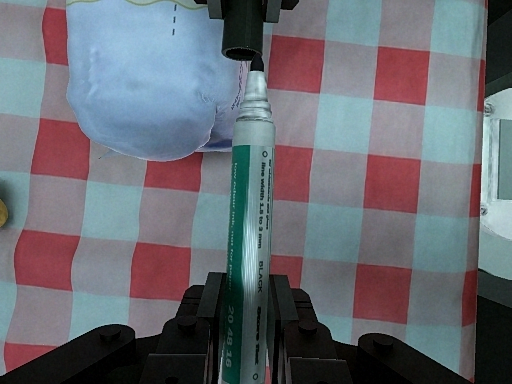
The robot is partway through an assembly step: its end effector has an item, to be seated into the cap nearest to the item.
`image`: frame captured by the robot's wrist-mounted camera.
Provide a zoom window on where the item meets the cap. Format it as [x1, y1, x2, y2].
[190, 0, 320, 130]
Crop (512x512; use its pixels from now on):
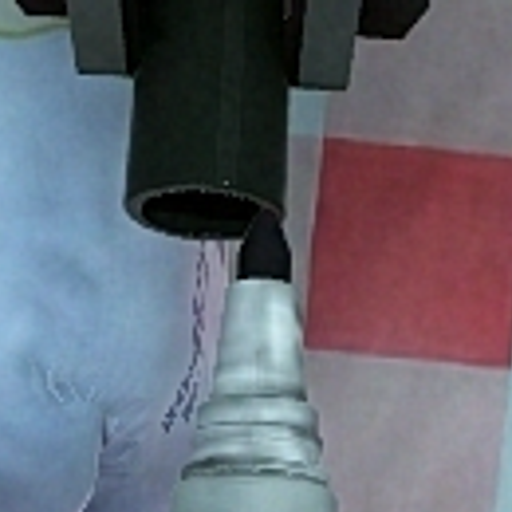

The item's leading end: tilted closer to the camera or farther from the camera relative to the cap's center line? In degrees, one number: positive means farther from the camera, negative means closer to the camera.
1.0

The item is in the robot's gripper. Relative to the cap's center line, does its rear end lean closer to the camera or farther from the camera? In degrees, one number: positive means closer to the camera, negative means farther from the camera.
1.0

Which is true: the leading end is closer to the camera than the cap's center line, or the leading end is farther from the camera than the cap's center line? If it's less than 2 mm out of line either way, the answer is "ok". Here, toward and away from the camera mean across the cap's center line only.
closer

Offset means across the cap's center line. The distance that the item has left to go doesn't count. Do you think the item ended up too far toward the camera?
Yes
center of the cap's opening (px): [204, 214]
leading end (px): [266, 211]
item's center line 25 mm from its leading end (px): [255, 473]
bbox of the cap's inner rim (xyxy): [141, 191, 268, 236]
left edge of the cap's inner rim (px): [140, 210]
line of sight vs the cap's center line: 70.8 degrees
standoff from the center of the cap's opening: 2 mm
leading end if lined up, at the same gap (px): [203, 239]
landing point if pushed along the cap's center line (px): [268, 185]
